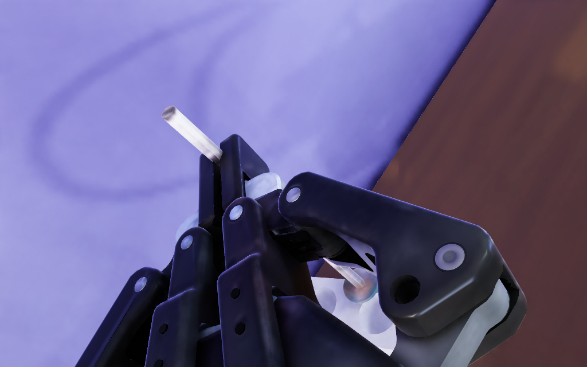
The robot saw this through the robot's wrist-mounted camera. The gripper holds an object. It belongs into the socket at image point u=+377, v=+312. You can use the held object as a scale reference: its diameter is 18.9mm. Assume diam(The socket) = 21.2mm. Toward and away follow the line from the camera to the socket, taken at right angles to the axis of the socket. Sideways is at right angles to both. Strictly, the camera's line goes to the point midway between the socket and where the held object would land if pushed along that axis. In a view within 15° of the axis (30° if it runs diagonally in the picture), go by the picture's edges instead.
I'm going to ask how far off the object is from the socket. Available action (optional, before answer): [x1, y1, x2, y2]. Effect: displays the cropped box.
[290, 200, 450, 360]
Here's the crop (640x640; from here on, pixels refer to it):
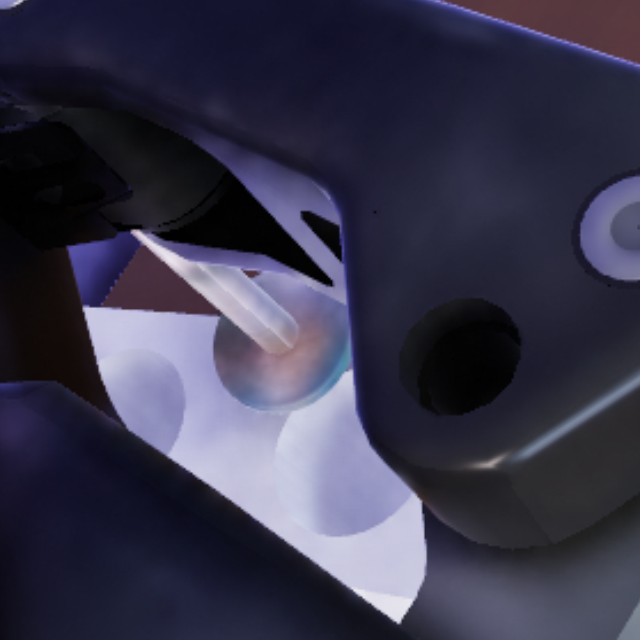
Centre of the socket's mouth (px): [350, 450]
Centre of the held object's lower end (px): [287, 341]
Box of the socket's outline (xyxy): [273, 369, 430, 536]
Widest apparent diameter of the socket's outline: 178 px
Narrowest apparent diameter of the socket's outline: 144 px
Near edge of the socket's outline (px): [406, 501]
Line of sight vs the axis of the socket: 39 degrees
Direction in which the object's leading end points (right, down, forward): [0.54, 0.53, 0.66]
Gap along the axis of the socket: 7.1 mm
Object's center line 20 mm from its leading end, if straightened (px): [199, 263]
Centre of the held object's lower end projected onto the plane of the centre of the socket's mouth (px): [316, 367]
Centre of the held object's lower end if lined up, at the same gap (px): [320, 425]

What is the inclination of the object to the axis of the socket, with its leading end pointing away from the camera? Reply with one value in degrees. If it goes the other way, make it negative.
7

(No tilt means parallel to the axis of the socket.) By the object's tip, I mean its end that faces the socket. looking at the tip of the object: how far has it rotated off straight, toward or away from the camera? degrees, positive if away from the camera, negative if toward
+7°

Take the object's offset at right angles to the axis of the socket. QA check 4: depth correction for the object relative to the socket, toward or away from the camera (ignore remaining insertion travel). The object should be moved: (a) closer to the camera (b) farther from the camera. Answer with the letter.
a

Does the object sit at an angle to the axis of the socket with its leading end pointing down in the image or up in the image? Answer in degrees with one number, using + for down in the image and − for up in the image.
0

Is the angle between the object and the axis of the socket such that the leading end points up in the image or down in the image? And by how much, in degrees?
0 degrees
